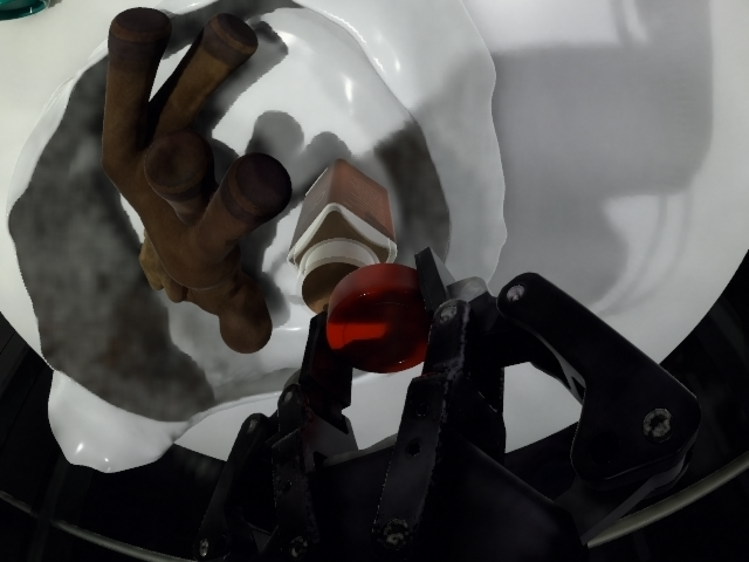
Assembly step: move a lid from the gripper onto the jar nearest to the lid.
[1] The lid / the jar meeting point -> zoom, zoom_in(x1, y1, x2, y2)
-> zoom_in(190, 120, 480, 410)
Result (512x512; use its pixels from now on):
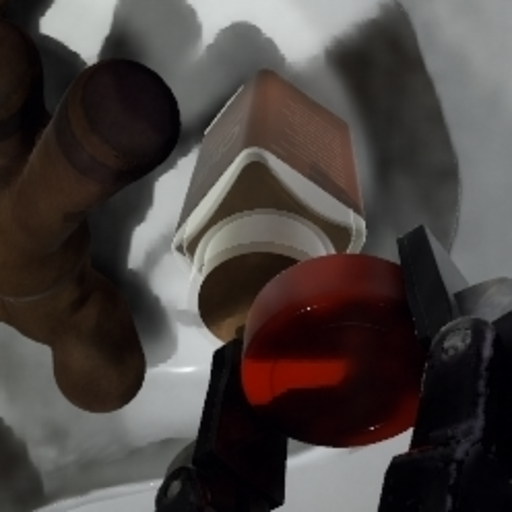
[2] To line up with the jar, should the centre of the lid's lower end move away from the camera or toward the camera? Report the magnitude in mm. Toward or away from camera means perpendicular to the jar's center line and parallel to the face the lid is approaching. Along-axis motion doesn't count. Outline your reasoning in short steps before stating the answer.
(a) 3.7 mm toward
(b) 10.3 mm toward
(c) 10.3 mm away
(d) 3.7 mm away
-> Leading end at x=343, y=335, jar at x=263, y=306
Gap along the axis ≈ 14.3 mm
Pushed straight on, it lands at x=340, y=295
Its miss has a component of 11.7 px toward the camera
Scale that way ≈ 3.17 px/mm
Offset = 11.7 / 3.17 = 3.7 mm
=> d
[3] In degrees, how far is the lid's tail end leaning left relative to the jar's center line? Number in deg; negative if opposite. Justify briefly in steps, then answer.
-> Leading end at x=343, y=335
10 mm back along its center line: x=345, y=365
If it were straight, that would be at x=345, y=367
The difference has a component of 0.6 px left
At about 4.71 px/mm, that's 0.6 / 4.71 = 0.1 mm
Its tail end leans asin(0.1 / 10) = 1° that way, so its leading end points right
=> 1
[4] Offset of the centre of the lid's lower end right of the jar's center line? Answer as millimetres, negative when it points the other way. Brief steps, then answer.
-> Leading end at x=343, y=335, jar at x=263, y=306
Gap along the axis ≈ 14.3 mm
Pushed straight on, it lands at x=340, y=295
Its miss has a component of 77.3 px right
Scale that way ≈ 4.12 px/mm
Offset = 77.3 / 4.12 = 18.8 mm
=> 18.8
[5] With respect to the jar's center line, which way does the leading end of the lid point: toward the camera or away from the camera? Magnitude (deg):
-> away, 3°
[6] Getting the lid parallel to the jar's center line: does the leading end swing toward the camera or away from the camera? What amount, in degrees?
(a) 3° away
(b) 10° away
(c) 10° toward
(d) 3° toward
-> d
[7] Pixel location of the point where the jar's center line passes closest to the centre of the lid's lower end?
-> x=260, y=347
